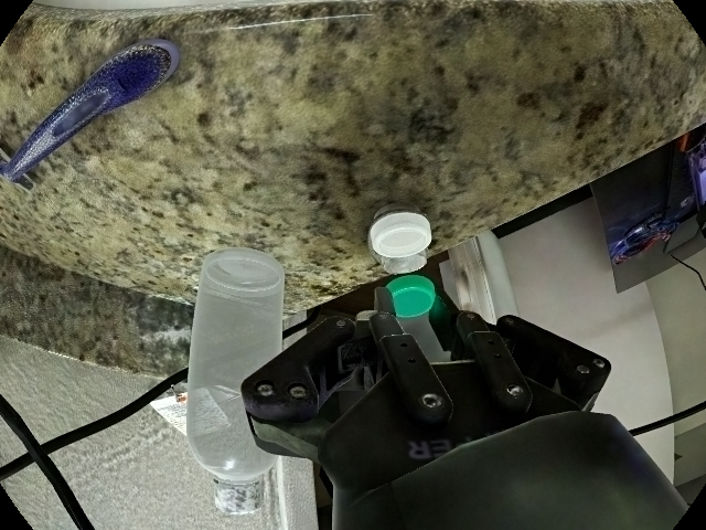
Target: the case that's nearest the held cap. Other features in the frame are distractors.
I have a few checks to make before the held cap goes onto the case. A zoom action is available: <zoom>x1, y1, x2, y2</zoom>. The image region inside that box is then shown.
<zoom>340, 210, 460, 330</zoom>
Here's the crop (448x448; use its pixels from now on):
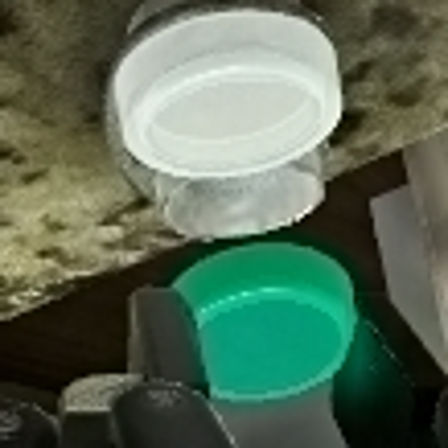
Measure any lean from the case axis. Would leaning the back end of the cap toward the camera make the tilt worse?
Yes
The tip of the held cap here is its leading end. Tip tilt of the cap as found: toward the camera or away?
As found, the tip is tilted 18° away from the camera.
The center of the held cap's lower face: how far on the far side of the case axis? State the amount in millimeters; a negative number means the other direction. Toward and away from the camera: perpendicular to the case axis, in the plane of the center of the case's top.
4
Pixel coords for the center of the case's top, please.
[241, 203]
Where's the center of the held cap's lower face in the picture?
[258, 306]
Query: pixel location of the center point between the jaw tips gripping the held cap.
[256, 343]
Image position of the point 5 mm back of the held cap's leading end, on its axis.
[261, 331]
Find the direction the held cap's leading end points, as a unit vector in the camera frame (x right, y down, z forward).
[0.01, -0.72, 0.70]
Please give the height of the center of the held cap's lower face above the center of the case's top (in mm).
17 mm
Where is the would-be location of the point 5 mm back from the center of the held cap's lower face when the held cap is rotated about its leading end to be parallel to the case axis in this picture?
[262, 336]
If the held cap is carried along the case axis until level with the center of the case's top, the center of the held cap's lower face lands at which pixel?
[243, 213]
